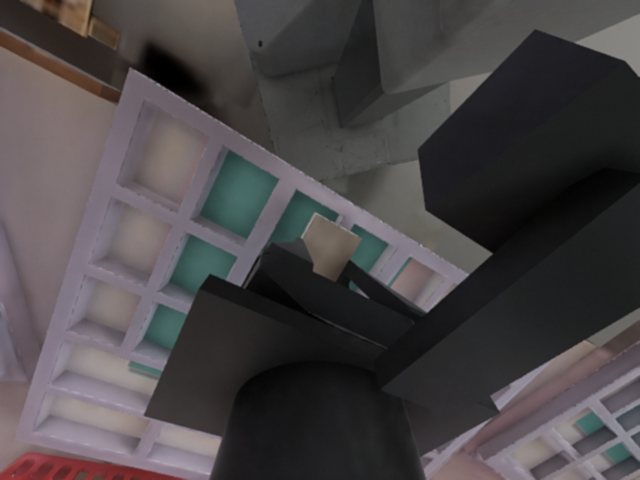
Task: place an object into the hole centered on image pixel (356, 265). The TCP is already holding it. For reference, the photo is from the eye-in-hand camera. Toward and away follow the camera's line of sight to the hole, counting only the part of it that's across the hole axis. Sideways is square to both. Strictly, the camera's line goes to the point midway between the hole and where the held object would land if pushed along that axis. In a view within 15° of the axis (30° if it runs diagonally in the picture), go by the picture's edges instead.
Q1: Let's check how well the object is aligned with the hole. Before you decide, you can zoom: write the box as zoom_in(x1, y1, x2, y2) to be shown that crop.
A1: zoom_in(200, 80, 470, 350)
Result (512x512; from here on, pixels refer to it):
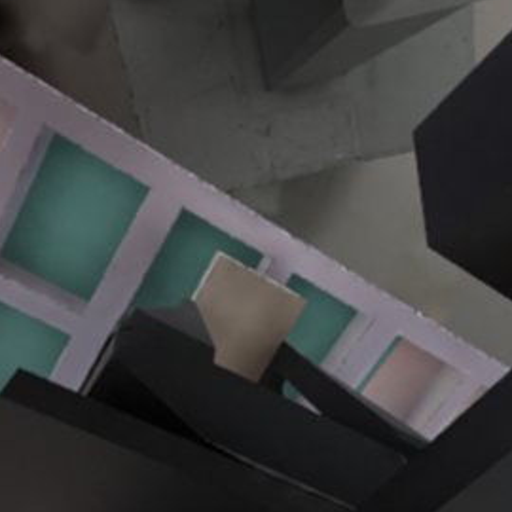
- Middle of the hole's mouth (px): x=296, y=351
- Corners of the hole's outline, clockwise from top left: x=293, y=271, x=374, y=319, x=298, y=422, x=220, y=383
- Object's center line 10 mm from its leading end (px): x=230, y=339
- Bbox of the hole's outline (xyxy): [220, 271, 374, 422]
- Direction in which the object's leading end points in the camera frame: [-0.14, -0.24, 0.96]
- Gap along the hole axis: 6 mm
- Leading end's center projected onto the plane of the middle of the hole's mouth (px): x=225, y=326
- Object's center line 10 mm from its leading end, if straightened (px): x=228, y=341

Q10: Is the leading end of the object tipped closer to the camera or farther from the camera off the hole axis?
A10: Farther

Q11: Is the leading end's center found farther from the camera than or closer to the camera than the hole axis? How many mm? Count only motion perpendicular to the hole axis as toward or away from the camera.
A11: Closer, 22 mm

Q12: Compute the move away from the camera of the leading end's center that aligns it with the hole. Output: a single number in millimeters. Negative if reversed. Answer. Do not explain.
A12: +22
